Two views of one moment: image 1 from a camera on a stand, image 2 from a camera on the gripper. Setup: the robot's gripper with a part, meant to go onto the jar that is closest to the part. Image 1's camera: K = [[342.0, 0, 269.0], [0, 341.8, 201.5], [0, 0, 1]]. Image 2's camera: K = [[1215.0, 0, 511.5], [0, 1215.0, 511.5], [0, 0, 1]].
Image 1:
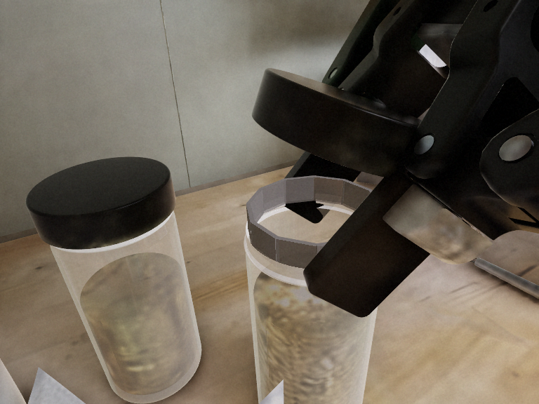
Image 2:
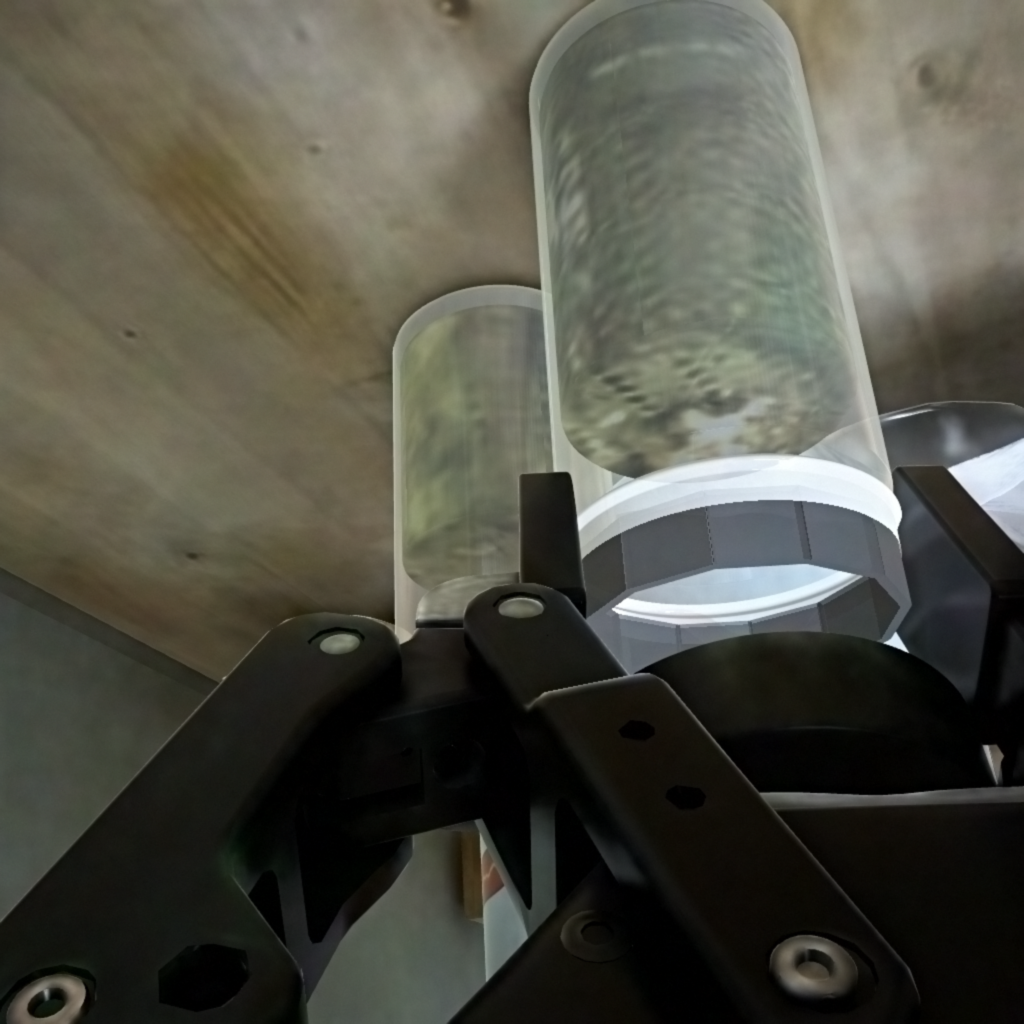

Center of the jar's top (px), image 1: (315, 203)
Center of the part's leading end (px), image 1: (333, 141)
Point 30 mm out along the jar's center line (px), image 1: (319, 109)
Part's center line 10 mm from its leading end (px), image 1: (347, 108)
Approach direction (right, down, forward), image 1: [0.03, 0.87, 0.49]
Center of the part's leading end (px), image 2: (763, 770)
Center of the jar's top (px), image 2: (739, 633)
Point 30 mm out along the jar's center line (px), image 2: (775, 860)
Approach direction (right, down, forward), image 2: [-0.06, -0.88, 0.48]
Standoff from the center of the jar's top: 20.2 mm
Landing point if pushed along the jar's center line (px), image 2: (738, 618)
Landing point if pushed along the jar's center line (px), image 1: (329, 201)

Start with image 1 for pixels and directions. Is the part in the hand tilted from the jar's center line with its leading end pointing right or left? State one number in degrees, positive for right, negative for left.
-18

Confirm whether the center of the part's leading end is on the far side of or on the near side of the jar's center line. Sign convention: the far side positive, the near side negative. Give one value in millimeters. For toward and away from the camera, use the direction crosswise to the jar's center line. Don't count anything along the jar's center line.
+2.2

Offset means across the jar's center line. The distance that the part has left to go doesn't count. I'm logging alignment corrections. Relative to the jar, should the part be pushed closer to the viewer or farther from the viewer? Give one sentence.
It should be pushed closer to the viewer.

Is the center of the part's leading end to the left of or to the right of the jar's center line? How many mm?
Right, 4.6 mm

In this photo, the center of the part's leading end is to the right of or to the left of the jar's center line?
Right

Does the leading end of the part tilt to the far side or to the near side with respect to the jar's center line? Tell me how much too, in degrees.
Near side, 8°

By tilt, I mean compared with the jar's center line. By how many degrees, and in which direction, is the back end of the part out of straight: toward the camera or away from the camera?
8°, away from the camera

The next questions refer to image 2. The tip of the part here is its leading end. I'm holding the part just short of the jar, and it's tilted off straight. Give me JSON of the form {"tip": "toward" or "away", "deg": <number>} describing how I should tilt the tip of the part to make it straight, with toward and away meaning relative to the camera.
{"tip": "toward", "deg": 20}
